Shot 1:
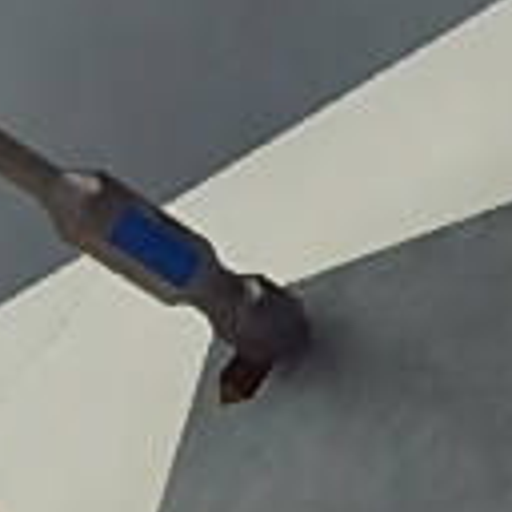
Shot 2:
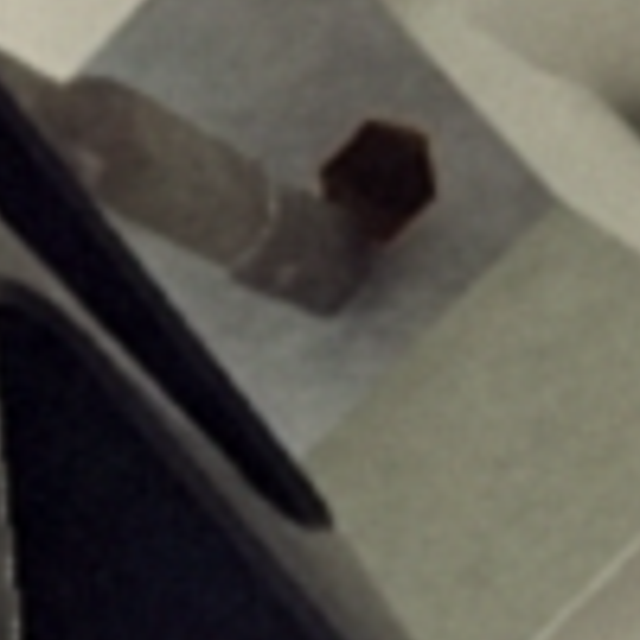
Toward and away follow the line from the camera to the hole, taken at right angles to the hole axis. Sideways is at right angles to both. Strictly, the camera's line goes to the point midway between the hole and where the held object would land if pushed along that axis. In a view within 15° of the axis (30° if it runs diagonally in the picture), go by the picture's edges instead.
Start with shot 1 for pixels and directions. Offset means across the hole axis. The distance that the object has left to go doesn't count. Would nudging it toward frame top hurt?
Yes

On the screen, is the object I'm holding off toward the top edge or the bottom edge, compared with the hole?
top

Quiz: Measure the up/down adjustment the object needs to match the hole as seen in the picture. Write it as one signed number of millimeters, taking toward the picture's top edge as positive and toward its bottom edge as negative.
-4.9 mm

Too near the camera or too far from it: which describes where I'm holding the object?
Too near the camera.
